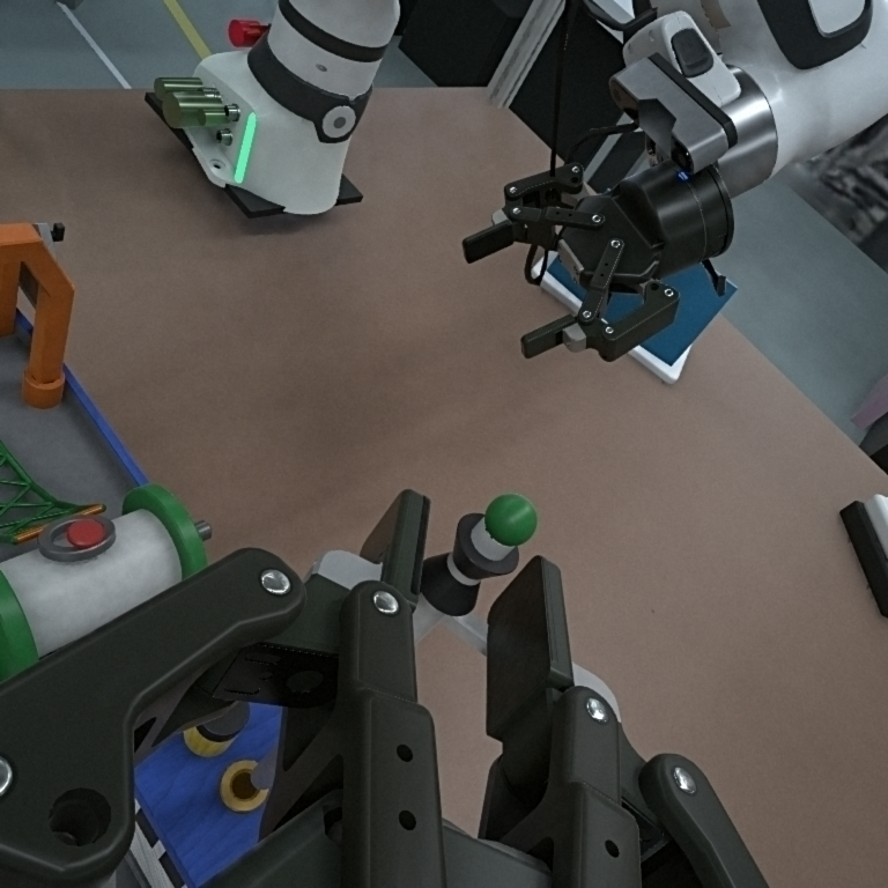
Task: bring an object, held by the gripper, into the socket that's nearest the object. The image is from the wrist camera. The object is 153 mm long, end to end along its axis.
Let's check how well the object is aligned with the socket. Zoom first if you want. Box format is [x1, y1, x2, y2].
[190, 730, 310, 850]
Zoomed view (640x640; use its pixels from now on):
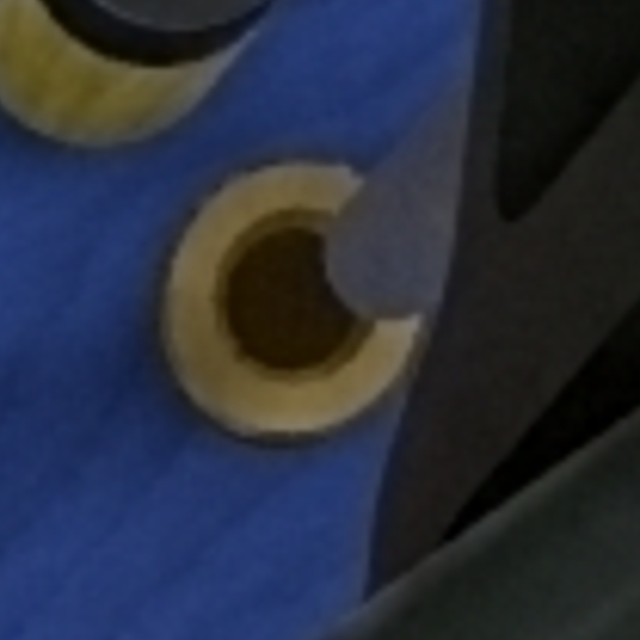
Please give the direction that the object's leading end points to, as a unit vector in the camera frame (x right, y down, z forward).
[-0.50, 0.63, 0.60]
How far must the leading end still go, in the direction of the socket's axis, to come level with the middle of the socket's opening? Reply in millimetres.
12 mm
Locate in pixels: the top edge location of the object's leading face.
[385, 203]
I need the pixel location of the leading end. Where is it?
[377, 264]
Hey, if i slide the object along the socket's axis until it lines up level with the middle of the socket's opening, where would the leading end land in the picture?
[321, 322]
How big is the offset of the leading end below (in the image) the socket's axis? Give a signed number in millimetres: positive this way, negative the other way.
1
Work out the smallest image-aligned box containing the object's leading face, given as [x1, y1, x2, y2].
[318, 202, 435, 327]
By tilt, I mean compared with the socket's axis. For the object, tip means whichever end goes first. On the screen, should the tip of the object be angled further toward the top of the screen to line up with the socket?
Yes
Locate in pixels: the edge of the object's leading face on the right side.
[435, 274]
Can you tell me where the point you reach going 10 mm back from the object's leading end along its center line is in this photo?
[436, 202]
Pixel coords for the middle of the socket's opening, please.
[297, 294]
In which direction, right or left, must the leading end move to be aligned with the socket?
left
